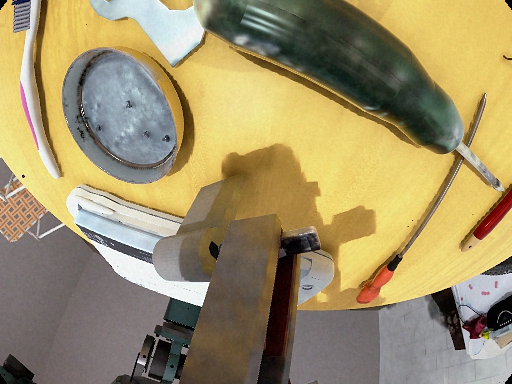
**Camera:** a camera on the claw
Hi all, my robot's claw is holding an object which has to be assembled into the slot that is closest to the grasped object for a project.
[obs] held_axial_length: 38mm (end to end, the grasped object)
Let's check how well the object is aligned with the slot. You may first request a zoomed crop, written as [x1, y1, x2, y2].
[160, 160, 360, 360]
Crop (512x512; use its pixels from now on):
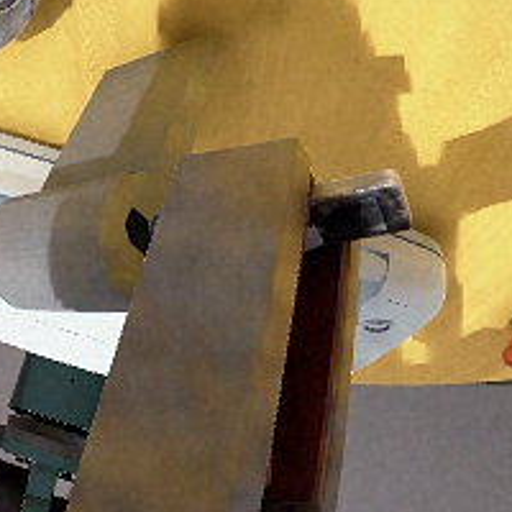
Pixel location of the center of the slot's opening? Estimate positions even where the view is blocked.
[150, 241]
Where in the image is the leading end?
[165, 241]
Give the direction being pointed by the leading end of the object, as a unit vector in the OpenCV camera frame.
[-0.90, 0.25, 0.37]
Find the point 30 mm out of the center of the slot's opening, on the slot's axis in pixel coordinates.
[312, 217]
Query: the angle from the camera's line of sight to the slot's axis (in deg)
50°
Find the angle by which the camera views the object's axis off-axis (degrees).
57°
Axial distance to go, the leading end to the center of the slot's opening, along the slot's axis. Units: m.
0.0067 m
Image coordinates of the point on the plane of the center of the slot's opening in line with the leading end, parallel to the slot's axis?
[133, 245]
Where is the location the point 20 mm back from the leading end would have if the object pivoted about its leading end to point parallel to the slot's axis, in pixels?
[279, 225]
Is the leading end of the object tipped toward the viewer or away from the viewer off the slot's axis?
toward
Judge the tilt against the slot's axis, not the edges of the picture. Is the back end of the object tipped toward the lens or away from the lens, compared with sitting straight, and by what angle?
Away from the lens, 5°
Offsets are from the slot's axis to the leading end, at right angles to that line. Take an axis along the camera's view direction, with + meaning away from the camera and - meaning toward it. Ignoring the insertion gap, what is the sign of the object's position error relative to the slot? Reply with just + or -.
-
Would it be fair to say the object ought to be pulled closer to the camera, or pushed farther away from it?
pushed
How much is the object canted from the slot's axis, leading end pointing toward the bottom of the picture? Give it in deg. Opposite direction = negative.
0
